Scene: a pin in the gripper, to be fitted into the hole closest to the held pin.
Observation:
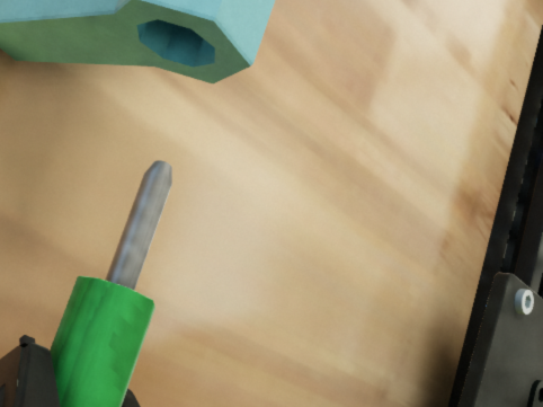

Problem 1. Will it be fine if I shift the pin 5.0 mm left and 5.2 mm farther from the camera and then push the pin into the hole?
Not yet. That move goes the wrong way. Move the pin 5.0 mm left and 5.2 mm closer to the camera. Then slide it straight in.
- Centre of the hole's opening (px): (176, 44)
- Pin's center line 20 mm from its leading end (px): (124, 271)
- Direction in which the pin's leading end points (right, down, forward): [0.32, -0.91, 0.27]
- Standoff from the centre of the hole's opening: 19.1 mm
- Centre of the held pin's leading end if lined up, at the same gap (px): (138, 144)
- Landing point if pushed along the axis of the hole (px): (198, 66)
